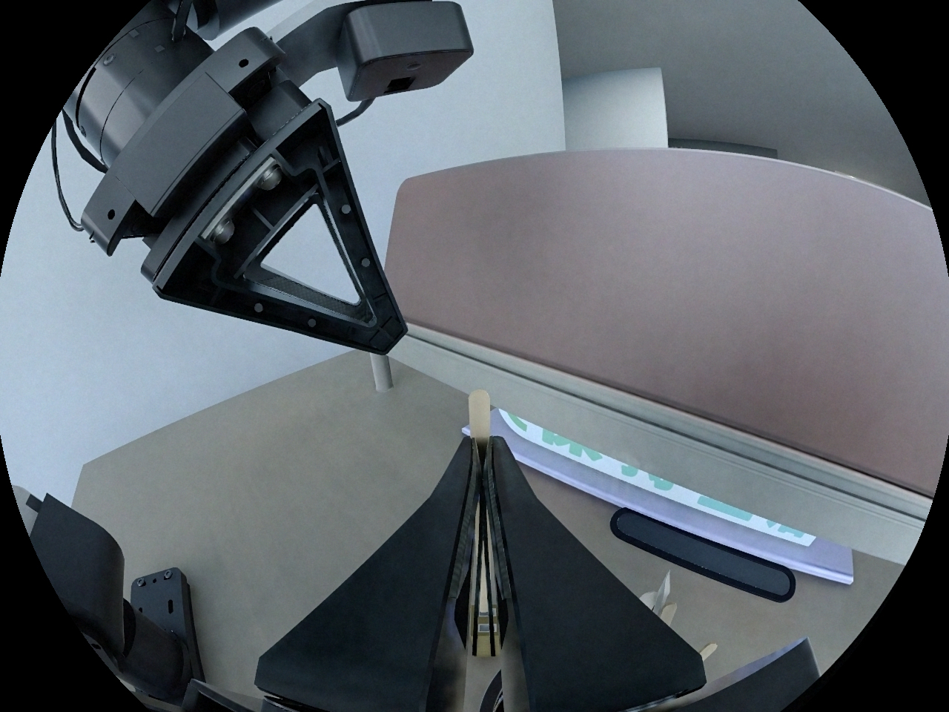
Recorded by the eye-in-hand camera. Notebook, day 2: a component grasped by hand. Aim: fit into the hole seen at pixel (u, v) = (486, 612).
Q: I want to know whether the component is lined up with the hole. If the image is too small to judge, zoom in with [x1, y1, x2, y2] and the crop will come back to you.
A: [440, 550, 540, 650]
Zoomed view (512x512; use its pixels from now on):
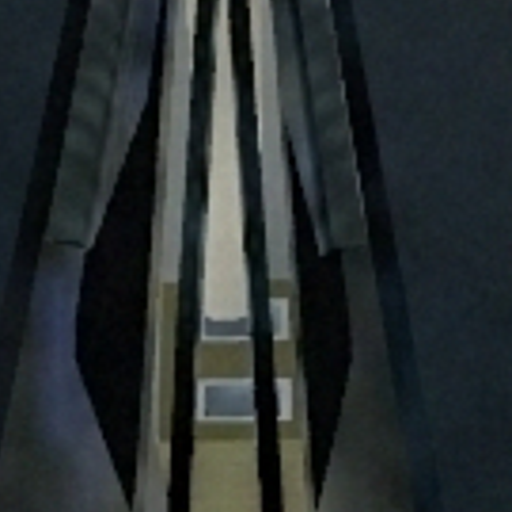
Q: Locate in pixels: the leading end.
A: (231, 313)
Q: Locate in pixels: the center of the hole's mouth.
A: (241, 320)
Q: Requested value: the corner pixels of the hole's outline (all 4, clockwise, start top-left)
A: (204, 304), (279, 303), (280, 335), (204, 337)
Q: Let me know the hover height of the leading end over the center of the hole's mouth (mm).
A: 17 mm
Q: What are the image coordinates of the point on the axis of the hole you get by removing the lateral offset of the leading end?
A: (240, 266)
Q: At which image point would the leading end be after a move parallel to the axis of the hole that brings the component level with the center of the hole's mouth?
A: (233, 364)
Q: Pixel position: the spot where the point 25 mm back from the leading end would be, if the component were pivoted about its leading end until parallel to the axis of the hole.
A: (227, 224)
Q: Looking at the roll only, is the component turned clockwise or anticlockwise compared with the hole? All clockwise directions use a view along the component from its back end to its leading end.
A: anticlockwise
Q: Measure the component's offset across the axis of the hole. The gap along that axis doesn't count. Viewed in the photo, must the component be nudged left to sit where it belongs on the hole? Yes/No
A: No
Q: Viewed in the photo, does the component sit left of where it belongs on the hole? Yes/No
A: Yes
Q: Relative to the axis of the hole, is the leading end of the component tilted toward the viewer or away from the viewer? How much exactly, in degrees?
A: toward, 1°
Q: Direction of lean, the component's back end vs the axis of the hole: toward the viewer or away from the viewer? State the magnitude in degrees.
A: away, 1°
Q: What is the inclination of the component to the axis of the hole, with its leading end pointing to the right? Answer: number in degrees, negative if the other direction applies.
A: 0
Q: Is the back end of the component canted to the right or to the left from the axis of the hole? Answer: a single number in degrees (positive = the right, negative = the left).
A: 0
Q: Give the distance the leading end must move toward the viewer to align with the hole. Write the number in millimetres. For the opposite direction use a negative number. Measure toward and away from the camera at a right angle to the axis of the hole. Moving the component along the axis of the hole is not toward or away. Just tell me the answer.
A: -6
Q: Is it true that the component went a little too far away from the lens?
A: No
